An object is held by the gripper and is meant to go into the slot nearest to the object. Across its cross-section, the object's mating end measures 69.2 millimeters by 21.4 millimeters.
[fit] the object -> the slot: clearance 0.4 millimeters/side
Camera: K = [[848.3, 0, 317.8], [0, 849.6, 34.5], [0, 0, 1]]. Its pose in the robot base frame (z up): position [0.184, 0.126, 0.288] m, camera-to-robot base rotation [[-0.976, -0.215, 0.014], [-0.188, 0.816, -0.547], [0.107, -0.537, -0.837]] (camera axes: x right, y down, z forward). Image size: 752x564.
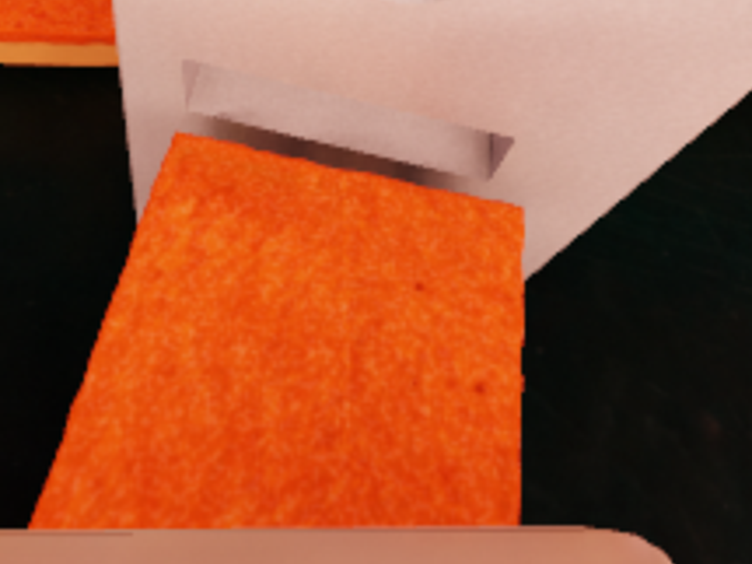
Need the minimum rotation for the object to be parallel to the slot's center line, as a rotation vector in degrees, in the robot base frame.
[-9, 0, 1]
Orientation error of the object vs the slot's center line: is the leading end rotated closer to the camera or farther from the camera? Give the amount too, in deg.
farther, 9°
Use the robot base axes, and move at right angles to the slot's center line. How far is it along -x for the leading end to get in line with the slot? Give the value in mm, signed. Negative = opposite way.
-3
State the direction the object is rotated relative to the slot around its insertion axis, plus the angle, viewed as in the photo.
counterclockwise, 3°
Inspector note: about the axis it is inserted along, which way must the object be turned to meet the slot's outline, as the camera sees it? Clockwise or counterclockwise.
clockwise
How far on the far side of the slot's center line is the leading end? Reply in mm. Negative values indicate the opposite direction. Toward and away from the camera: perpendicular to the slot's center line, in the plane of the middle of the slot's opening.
-2
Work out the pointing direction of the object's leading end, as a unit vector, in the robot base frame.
[-0.02, -0.99, -0.16]
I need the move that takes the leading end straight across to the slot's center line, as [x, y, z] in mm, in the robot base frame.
[3.0, 0.0, -1.7]
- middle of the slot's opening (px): (343, 123)
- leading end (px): (345, 192)
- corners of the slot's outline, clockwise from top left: (182, 58), (521, 139), (487, 182), (182, 109)
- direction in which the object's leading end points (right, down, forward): [0.19, -0.71, 0.67]
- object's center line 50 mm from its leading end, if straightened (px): (294, 469)
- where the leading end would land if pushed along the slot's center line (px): (358, 123)
